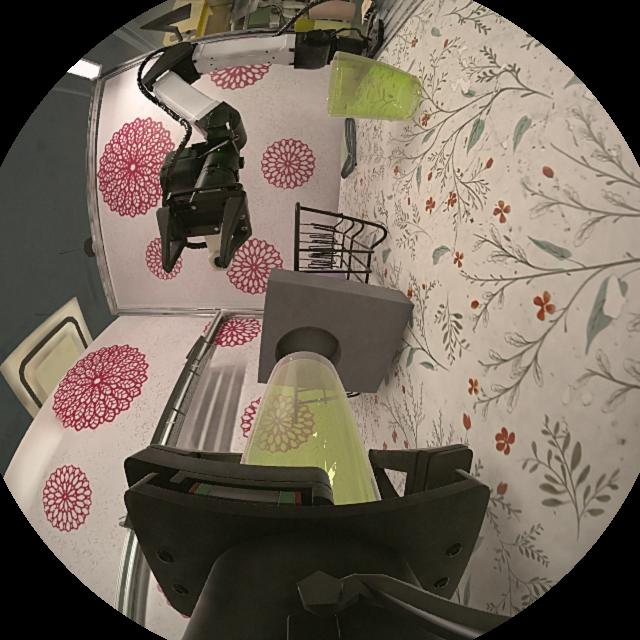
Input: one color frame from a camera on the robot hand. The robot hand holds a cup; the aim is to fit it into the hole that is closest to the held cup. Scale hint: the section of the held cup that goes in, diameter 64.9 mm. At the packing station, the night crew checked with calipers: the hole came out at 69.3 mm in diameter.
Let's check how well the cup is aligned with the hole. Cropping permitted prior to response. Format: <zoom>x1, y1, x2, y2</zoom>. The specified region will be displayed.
<zoom>190, 290, 410, 510</zoom>
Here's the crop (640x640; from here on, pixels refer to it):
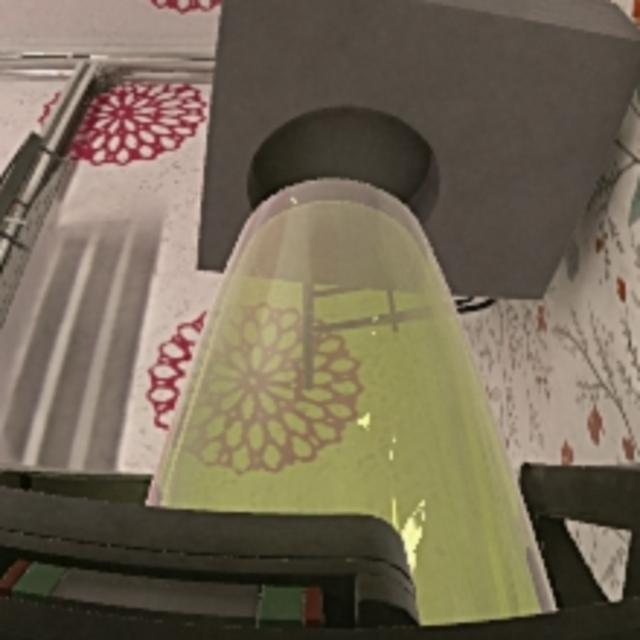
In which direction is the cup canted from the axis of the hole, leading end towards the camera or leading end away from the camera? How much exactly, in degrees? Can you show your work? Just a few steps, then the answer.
Leading end at (332, 255)
50 mm back along its center line: (334, 369)
If it were straight, that would be at (338, 380)
The difference has a component of 10.2 px towards the camera
At about 2.28 px/mm, that's 10.2 / 2.28 = 4.5 mm
Its back end leans asin(4.5 / 50) = 5° that way, so its leading end points away from the camera
Answer: 5° away
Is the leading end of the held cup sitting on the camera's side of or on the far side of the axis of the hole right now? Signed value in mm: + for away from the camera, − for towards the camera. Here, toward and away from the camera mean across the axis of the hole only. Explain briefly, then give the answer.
Leading end at (332, 255), hole at (344, 189)
Gap along the axis ≈ 34.5 mm
Pushed straight in, it lands at (329, 190)
Its miss has a component of 0.2 px towards the camera
Scale that way ≈ 2.23 px/mm
Offset = 0.2 / 2.23 = 0.1 mm
Answer: -0.1
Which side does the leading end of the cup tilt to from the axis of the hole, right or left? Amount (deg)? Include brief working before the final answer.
Leading end at (332, 255)
50 mm back along its center line: (334, 369)
If it were straight, that would be at (338, 380)
The difference has a component of 3.7 px left
At about 3.81 px/mm, that's 3.7 / 3.81 = 1.0 mm
Its back end leans asin(1.0 / 50) = 1° that way, so its leading end points right
Answer: 1° right
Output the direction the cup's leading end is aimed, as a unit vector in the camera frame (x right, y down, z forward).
[-0.06, -0.40, 0.91]
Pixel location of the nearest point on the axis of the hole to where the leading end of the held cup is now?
(348, 255)
